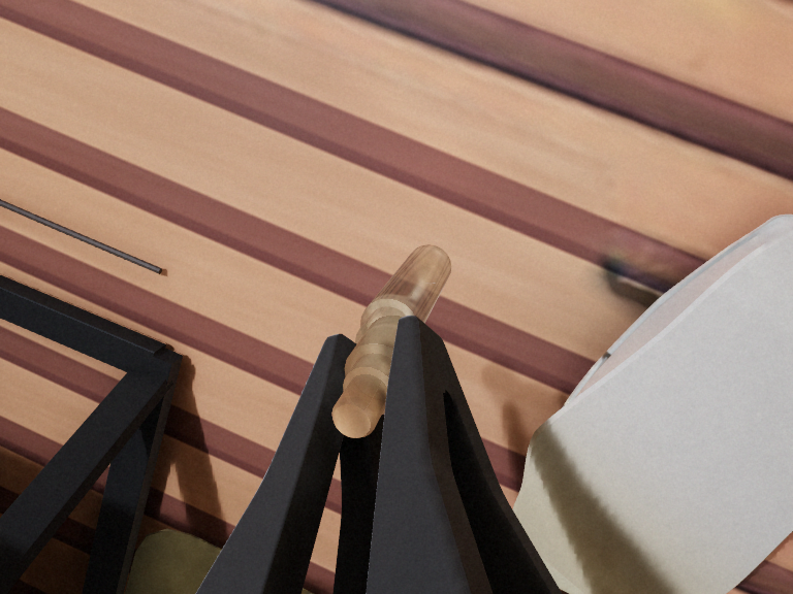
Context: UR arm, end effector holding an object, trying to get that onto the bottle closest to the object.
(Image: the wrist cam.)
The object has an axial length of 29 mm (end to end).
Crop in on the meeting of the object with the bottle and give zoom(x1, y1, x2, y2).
zoom(290, 260, 490, 460)
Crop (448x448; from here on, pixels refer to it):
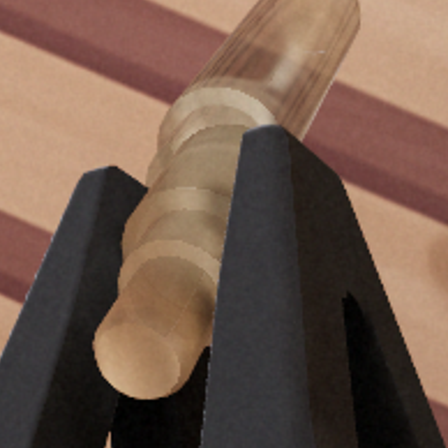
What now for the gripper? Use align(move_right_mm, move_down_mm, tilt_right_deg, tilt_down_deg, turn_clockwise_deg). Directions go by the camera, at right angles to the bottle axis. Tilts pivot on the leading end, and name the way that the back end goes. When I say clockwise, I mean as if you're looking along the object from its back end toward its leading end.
align(-4.9, 1.6, 3, -6, 0)
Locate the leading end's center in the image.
(238,191)
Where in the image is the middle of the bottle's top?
(197,188)
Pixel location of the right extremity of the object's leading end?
(311,199)
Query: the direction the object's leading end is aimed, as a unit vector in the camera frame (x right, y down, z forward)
[0.27, -0.39, 0.88]
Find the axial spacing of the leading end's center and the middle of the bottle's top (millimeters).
4.0
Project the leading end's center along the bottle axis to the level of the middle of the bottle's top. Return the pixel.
(247,176)
